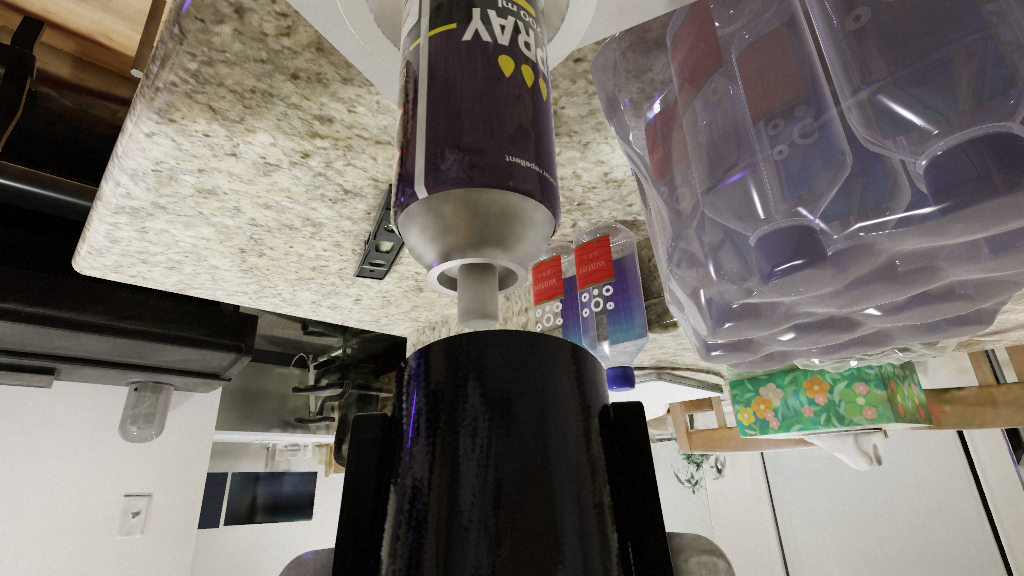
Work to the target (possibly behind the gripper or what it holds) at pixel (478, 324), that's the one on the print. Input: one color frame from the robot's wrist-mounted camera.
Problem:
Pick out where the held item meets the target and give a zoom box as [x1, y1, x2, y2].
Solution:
[310, 150, 710, 550]
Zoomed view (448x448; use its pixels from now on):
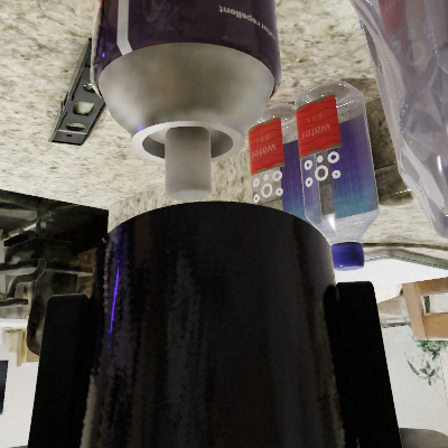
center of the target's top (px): [188, 195]
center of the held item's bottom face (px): [213, 266]
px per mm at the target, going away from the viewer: 1.2
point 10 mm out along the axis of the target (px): [189, 234]
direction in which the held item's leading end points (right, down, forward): [-0.02, -0.78, 0.63]
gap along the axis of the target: 20.2 mm
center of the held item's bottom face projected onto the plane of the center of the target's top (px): [211, 180]
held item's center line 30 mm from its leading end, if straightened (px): [218, 414]
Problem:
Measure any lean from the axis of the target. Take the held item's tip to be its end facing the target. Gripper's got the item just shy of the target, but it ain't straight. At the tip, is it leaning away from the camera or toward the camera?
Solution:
Away
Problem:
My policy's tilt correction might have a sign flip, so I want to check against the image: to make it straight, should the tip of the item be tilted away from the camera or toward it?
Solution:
The tip should be tilted toward the camera.
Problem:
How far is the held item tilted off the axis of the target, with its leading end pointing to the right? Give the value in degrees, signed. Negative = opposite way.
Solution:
1.3
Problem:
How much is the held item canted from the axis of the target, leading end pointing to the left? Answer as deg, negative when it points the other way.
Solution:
-1.3
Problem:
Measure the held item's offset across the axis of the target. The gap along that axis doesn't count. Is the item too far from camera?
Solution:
No
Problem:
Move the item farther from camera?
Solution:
Yes
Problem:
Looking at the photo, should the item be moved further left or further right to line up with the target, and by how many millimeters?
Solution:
Further left, 5.7 mm
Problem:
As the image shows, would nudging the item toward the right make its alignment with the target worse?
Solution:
Yes
